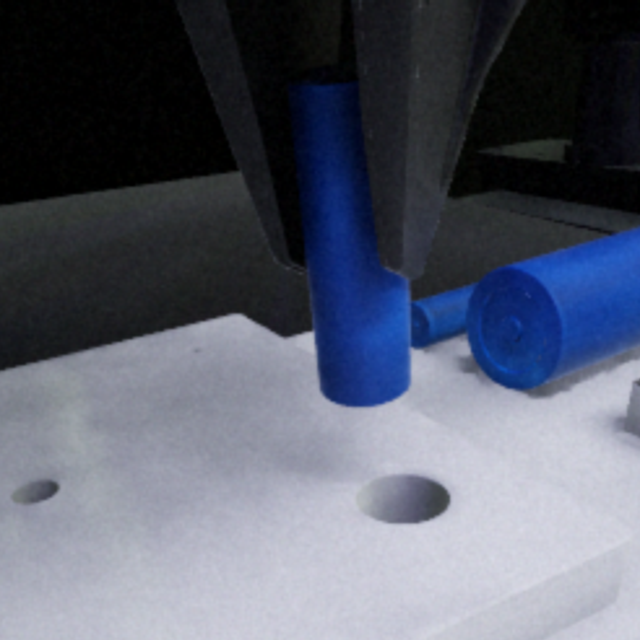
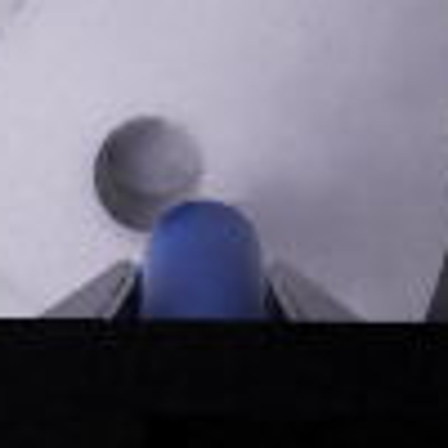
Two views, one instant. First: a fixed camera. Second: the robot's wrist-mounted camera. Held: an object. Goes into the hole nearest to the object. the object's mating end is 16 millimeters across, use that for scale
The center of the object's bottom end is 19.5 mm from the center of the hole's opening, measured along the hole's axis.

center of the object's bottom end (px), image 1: [365, 385]
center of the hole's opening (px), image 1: [401, 496]
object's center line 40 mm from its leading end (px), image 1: [350, 139]
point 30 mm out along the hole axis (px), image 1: [405, 339]
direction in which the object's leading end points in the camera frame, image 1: [0.13, 0.79, 0.60]
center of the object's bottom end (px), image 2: [202, 260]
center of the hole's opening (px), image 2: [150, 175]
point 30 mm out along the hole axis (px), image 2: [136, 271]
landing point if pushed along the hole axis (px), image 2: [205, 199]
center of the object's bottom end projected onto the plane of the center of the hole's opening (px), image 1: [366, 479]
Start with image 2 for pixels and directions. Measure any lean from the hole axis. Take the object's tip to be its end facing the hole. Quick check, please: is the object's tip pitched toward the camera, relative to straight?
No
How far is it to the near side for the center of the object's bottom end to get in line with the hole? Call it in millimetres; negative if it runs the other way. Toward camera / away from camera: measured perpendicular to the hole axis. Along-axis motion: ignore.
3
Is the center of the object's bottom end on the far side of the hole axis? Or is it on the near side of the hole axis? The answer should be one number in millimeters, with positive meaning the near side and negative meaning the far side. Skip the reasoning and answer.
-3
